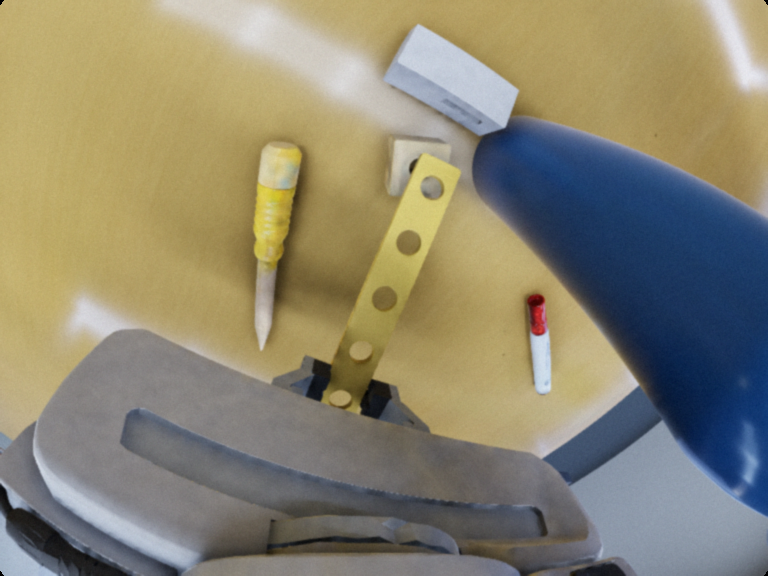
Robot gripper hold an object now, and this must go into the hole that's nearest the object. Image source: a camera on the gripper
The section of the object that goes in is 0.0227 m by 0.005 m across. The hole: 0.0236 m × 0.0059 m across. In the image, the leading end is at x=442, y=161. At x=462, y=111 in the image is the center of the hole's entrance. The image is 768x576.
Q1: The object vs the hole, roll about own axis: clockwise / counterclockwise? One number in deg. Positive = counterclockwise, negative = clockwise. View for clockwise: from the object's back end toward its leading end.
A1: 7
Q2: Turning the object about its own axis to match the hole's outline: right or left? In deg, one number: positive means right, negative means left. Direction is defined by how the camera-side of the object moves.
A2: 7
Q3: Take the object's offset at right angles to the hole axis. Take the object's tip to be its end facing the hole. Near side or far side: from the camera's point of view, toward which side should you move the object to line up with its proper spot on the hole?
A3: Near side
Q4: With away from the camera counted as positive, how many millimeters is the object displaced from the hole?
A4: 6 mm
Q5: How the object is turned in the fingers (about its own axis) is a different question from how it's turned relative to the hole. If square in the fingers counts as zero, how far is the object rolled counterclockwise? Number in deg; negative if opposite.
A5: -2
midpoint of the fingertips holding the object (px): x=346, y=380
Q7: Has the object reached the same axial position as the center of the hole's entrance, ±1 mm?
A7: no
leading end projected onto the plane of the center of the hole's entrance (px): x=460, y=116
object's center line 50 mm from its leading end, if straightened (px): x=404, y=250
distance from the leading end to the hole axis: 6 mm
